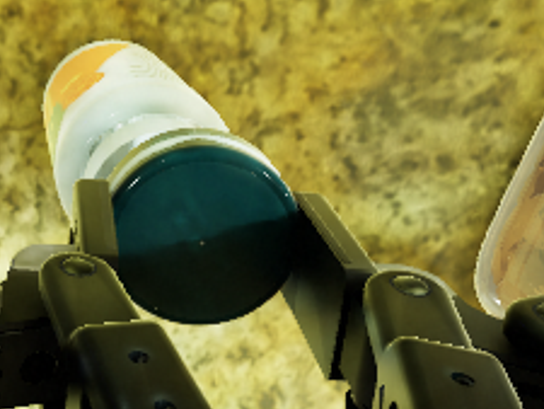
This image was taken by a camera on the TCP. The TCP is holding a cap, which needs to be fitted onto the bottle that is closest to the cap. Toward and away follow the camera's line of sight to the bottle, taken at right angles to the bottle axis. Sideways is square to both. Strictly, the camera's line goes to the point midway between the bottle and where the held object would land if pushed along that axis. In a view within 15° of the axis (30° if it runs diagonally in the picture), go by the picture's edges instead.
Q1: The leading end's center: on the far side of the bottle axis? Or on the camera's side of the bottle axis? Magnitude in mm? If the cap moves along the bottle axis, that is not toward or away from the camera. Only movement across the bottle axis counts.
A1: 3.7 mm to the camera's side

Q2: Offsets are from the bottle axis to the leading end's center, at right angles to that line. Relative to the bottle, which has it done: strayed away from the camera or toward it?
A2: toward

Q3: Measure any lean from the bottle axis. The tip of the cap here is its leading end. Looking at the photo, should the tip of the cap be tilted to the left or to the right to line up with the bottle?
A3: To the left.

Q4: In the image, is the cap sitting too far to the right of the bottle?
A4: Yes

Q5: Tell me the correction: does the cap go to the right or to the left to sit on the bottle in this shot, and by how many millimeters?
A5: To the left, 4.5 millimeters

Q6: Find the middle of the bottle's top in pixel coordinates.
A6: (164, 205)

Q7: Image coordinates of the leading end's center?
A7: (191, 213)

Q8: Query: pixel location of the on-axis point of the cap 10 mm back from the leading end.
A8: (198, 233)

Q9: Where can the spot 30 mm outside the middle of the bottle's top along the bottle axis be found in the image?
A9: (192, 259)

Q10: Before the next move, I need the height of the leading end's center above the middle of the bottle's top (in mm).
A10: 18.1

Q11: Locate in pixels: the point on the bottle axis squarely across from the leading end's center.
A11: (180, 236)

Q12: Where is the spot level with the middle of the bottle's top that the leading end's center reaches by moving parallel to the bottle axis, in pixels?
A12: (174, 185)

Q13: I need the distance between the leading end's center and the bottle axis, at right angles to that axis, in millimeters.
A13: 5.8
